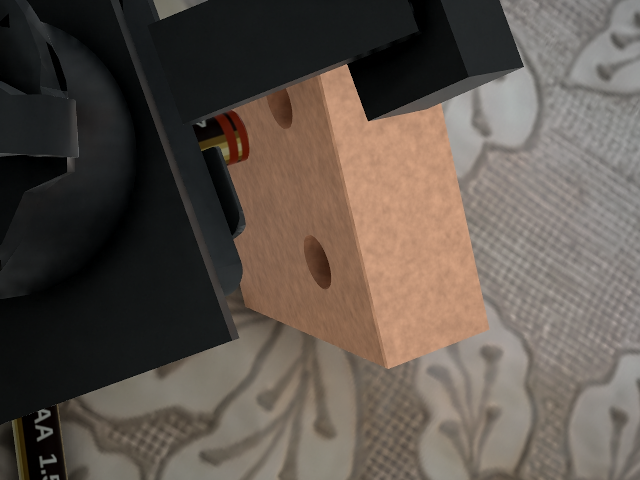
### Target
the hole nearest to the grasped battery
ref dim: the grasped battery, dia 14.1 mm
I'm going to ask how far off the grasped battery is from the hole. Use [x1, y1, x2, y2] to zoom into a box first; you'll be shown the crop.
[170, 60, 330, 220]
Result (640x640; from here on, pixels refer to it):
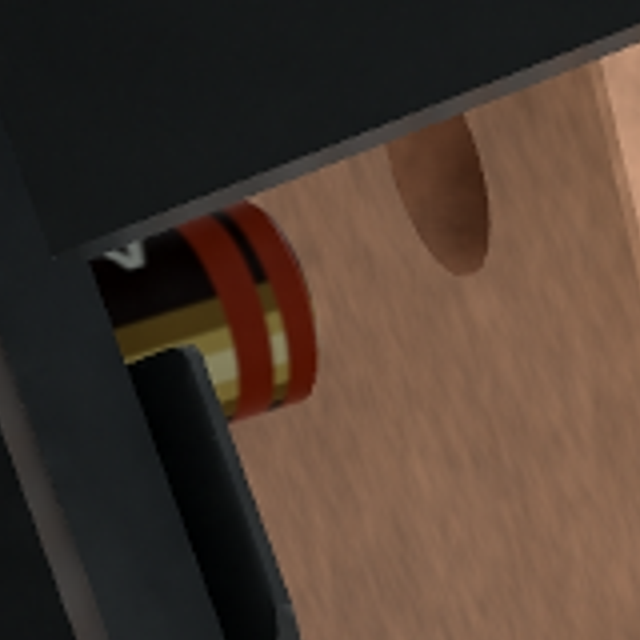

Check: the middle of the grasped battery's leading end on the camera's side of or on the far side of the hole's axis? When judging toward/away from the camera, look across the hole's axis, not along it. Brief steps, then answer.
Leading end at (281,297), hole at (434,164)
Gap along the axis ≈ 14.8 mm
Pushed straight in, it lands at (476,236)
Its miss has a component of 18.4 px towards the camera
Scale that way ≈ 5.51 px/mm
Offset = 18.4 / 5.51 = 3.3 mm
Final answer: Camera's side

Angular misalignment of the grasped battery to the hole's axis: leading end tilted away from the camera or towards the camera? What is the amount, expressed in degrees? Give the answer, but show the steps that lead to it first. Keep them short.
If it were straight, the grasped battery would be seen about 70° from end-on
It's seen about 71° from end-on
Its rear end leans 71 - 70 = 1° away from the camera, so its leading end points towards the camera
Final answer: 1 degree towards

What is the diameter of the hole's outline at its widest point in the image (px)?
236

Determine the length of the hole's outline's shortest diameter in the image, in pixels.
88

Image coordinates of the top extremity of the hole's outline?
(399,50)

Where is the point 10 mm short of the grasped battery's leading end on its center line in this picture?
(145,340)

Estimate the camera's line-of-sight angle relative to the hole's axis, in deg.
68

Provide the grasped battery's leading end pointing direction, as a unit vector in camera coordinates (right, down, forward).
[0.88, -0.31, 0.36]

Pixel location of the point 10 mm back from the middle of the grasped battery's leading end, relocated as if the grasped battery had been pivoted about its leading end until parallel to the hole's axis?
(146,340)

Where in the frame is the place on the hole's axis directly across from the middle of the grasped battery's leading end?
(240,224)
